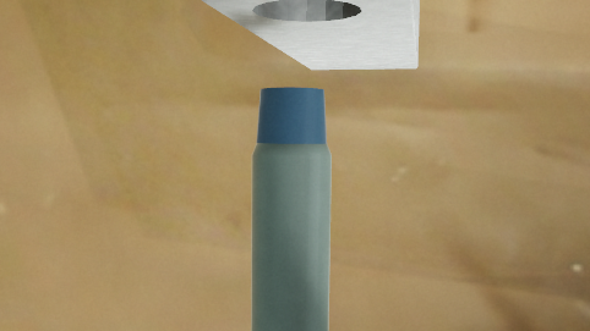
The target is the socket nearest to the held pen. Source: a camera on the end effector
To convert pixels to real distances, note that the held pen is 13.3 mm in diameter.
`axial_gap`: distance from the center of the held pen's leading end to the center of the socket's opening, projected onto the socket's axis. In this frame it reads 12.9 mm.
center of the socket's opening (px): (306, 11)
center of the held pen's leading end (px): (292, 89)
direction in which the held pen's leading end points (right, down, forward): [0.01, -1.00, -0.07]
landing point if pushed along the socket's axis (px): (293, 11)
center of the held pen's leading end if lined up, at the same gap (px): (305, 89)
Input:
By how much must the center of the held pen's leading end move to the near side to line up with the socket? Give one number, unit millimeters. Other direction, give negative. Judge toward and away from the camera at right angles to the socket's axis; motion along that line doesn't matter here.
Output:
0.5
